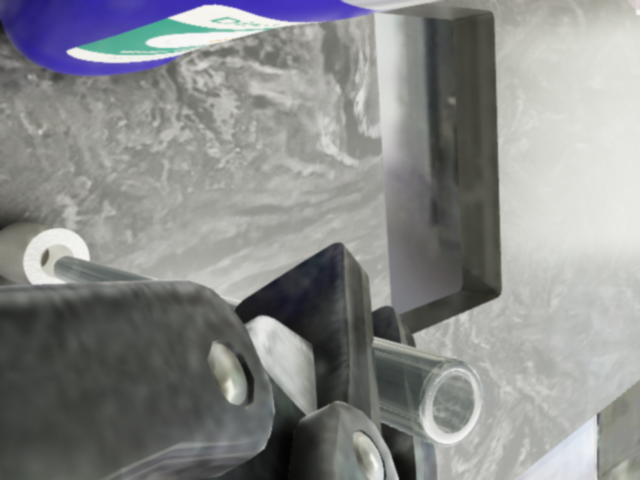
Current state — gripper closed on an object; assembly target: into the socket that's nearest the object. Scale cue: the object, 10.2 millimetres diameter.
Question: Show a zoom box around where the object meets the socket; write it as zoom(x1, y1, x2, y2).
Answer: zoom(30, 220, 130, 320)
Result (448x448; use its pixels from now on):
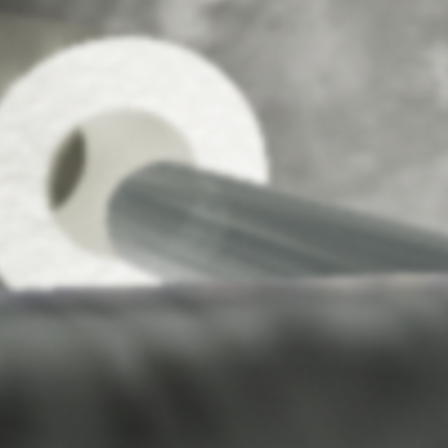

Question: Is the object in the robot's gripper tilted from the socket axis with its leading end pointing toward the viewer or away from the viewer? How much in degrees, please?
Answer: 10.8 degrees away

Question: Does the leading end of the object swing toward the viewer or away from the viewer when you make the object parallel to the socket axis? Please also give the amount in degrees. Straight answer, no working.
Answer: 10.8 degrees toward

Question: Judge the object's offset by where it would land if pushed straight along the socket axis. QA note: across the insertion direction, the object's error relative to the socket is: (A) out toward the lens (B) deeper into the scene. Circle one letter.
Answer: B

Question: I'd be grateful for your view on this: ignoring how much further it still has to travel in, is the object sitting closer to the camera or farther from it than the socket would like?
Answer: farther
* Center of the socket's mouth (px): (123, 183)
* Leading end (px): (167, 218)
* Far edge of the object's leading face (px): (225, 234)
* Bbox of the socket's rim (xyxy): [45, 108, 199, 259]
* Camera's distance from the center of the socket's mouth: 27.3 cm
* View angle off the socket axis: 21.9 degrees

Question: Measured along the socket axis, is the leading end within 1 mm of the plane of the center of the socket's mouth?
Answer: No
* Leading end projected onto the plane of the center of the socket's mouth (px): (147, 213)
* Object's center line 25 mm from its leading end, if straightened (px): (290, 252)
